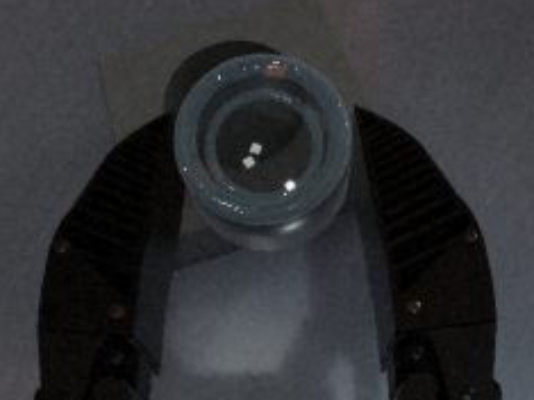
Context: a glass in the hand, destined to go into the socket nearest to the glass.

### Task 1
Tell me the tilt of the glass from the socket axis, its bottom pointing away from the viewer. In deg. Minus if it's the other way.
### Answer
9
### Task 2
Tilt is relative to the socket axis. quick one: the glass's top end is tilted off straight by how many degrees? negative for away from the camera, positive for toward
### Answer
+9°
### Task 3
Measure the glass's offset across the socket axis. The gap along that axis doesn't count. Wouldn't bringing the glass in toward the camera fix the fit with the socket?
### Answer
No
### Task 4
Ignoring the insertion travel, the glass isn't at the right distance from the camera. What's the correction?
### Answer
Move it farther from the camera.
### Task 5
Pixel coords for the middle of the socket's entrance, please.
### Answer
x=233, y=101
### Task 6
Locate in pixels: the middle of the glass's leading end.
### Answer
x=268, y=170
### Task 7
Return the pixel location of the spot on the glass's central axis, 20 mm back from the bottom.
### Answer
x=266, y=156
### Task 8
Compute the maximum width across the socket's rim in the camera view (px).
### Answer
145
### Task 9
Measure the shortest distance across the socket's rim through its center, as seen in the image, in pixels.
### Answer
127
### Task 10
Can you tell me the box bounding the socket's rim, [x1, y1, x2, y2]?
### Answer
[162, 40, 306, 168]
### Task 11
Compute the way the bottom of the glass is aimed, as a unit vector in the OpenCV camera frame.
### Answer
[0.06, 0.34, 0.94]
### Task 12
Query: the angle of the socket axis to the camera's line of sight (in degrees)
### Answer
28
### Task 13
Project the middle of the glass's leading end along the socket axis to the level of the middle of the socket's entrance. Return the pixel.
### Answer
x=270, y=183
